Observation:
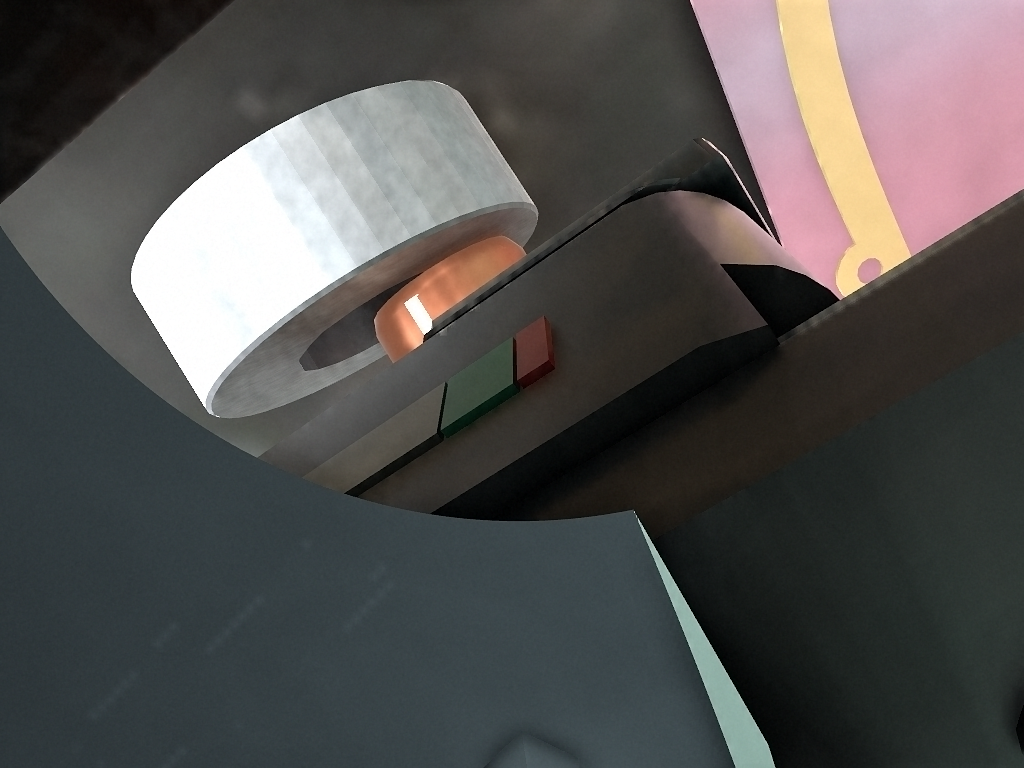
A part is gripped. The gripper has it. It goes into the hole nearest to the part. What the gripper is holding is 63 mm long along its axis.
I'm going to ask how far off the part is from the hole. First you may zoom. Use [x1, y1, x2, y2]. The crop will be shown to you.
[220, 40, 680, 500]
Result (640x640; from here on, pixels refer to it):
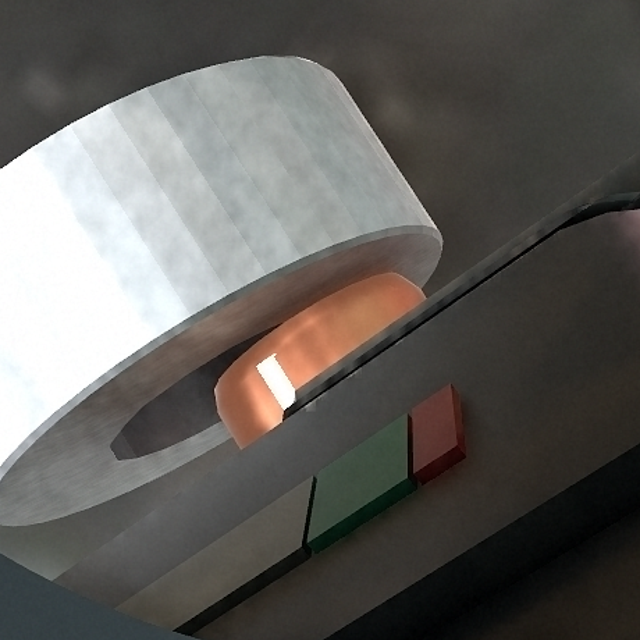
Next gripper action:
Shift the part 10.9 mm left and 4.8 mm away from the camera. Then push it straight in.
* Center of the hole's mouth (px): (226, 387)
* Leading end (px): (309, 335)
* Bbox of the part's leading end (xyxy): [210, 269, 405, 398]
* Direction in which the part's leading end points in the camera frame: [-0.54, -0.84, 0.05]
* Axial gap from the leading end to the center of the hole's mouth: 1.1 mm
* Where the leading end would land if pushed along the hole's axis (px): (303, 327)
